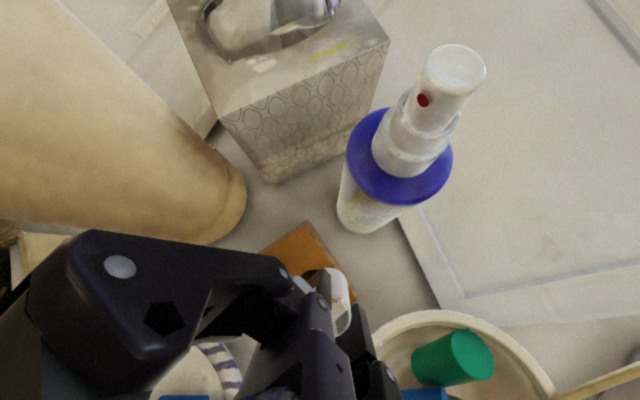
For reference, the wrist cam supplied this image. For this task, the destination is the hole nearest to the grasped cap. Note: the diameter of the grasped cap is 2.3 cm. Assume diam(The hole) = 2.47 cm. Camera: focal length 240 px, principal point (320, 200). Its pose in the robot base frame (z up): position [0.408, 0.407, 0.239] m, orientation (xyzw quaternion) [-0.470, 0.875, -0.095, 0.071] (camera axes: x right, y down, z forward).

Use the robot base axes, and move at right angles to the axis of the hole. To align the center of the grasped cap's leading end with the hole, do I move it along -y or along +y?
+y
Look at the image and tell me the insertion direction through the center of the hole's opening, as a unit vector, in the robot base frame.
[0.27, -0.15, -0.95]
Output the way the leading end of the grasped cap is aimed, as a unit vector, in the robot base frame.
[0.23, -0.16, -0.96]
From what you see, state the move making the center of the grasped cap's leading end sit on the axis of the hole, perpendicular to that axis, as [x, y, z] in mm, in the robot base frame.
[0.9, 10.2, -1.3]
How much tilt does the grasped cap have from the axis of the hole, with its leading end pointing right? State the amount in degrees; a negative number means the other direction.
2
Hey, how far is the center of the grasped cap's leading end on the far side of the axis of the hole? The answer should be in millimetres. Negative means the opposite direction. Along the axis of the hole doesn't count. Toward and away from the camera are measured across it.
-5
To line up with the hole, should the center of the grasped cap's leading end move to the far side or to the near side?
far side
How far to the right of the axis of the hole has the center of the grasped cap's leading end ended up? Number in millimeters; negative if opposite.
9
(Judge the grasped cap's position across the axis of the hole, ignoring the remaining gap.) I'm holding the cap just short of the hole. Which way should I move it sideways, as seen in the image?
Left.
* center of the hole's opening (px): (315, 287)
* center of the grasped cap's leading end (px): (329, 285)
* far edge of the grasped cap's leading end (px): (328, 303)
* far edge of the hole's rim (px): (315, 306)
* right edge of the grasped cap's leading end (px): (347, 286)
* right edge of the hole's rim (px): (333, 288)
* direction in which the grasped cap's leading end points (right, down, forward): [0.04, -0.05, 1.00]
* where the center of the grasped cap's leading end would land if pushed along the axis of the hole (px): (328, 280)
